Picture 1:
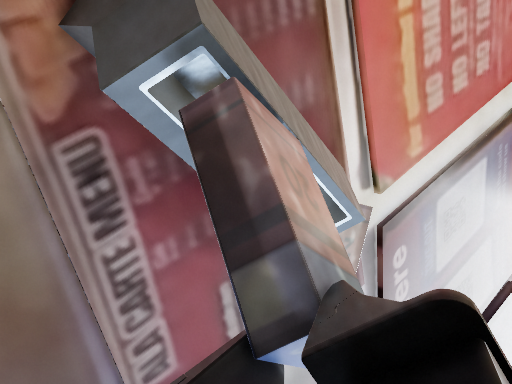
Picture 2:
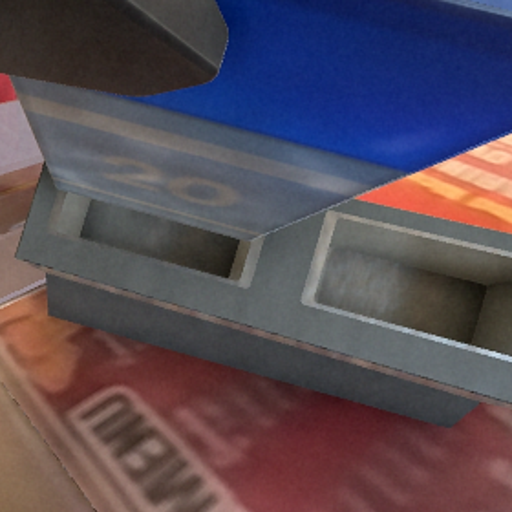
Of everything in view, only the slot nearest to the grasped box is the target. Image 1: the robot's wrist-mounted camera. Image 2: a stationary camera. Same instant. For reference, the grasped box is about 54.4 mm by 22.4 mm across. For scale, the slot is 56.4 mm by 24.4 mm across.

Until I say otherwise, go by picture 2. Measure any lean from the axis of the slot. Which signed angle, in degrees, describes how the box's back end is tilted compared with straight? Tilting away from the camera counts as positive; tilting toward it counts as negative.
-4°

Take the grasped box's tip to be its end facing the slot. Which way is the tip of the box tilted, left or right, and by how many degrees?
Left, 8 degrees

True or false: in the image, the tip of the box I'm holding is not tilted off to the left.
False

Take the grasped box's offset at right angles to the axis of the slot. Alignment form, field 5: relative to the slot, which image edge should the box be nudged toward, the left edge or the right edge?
Left edge

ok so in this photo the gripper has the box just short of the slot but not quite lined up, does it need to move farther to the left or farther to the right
farther to the left

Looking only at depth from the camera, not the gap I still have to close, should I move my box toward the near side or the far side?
Toward the near side.
